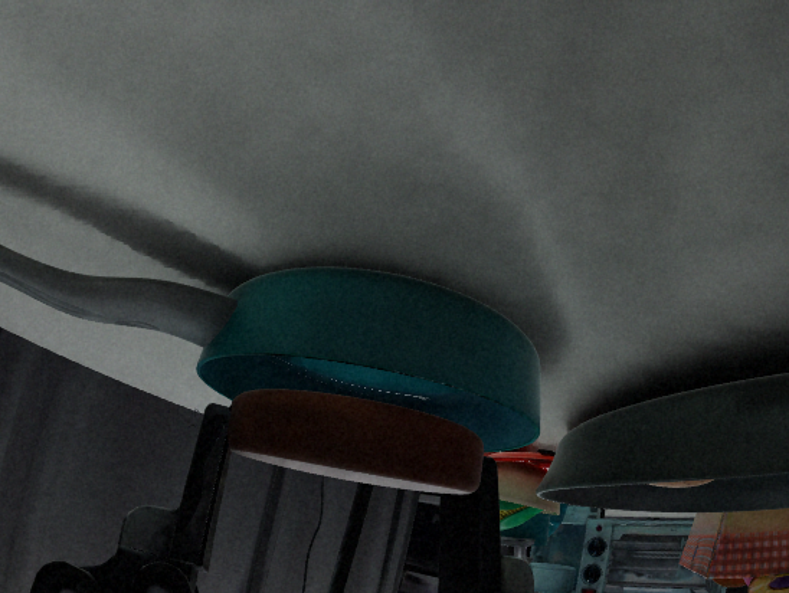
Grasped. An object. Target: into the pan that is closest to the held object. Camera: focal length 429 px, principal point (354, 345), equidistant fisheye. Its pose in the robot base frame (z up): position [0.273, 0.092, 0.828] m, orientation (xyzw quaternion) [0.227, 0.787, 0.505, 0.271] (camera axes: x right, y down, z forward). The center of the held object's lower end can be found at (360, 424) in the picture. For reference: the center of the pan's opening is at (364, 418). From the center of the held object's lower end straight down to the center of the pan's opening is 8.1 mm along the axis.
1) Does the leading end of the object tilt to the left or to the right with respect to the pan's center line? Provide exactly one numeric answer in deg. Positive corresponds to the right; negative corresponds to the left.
-1
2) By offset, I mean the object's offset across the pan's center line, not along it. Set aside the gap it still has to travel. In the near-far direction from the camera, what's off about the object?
It's too near the camera.
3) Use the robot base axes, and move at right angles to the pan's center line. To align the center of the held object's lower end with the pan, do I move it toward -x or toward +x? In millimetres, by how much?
21 mm +x
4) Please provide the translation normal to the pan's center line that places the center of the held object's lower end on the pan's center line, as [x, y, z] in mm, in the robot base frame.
[20.7, 25.0, 0.0]
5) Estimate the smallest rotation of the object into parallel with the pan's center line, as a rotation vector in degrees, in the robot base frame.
[1, 1, 0]
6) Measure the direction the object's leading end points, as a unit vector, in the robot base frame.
[0.01, -0.02, -1.00]
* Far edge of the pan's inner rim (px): (359, 440)
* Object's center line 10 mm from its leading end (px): (353, 463)
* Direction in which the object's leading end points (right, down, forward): [0.18, -0.93, 0.34]
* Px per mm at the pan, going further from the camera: 0.6
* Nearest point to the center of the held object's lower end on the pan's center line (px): (359, 441)
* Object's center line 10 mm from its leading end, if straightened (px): (352, 462)
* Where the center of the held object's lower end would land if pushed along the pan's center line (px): (366, 394)
